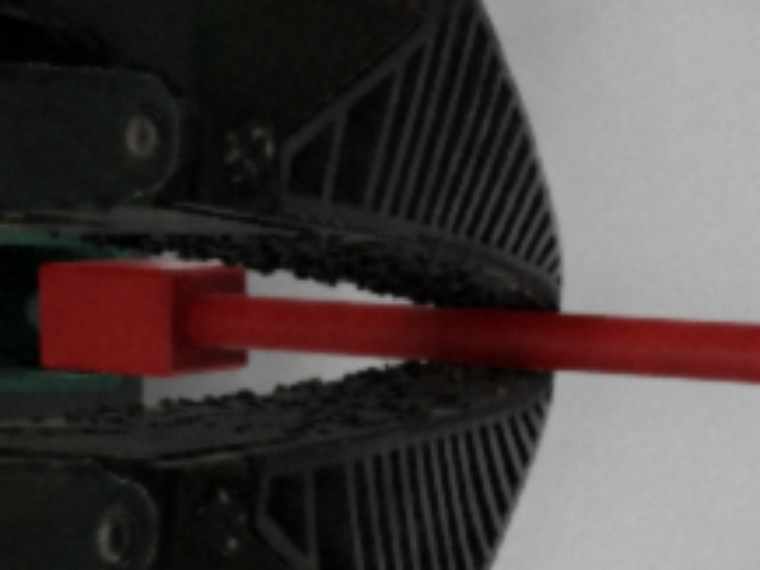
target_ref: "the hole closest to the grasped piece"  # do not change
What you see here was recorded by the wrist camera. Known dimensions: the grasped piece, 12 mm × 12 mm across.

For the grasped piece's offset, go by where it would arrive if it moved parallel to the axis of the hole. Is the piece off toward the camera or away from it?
toward

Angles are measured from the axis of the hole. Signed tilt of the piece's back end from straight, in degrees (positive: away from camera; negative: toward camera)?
+5.5°

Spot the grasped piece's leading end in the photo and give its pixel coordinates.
(39, 309)

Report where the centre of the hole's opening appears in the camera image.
(52, 311)

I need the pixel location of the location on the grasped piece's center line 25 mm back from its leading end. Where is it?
(196, 319)

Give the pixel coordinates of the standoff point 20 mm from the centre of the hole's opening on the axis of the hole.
(160, 319)

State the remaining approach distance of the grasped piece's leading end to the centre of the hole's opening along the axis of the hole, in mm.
4.6 mm

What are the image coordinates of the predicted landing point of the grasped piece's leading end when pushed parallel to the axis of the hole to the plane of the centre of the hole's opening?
(15, 307)
